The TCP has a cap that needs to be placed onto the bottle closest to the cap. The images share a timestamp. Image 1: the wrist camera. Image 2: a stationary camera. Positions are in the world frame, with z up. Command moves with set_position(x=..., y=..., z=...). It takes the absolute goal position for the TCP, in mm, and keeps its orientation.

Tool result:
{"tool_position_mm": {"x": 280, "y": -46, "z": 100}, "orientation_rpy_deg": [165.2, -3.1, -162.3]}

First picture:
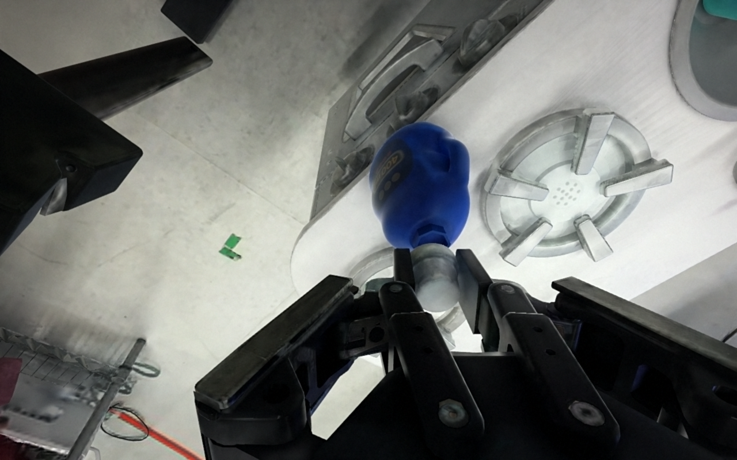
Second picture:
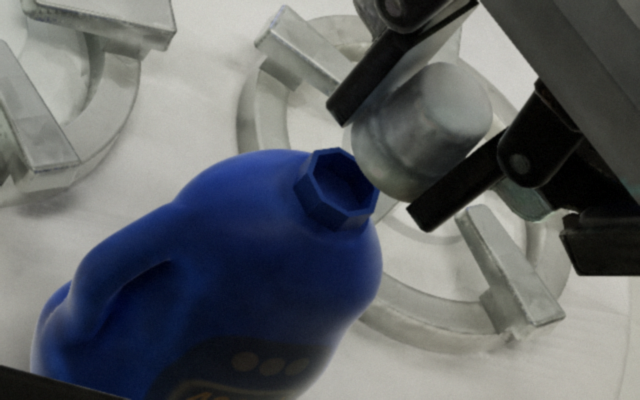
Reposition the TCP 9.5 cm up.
set_position(x=280, y=-46, z=195)
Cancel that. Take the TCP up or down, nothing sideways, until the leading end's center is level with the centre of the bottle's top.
set_position(x=280, y=-46, z=79)
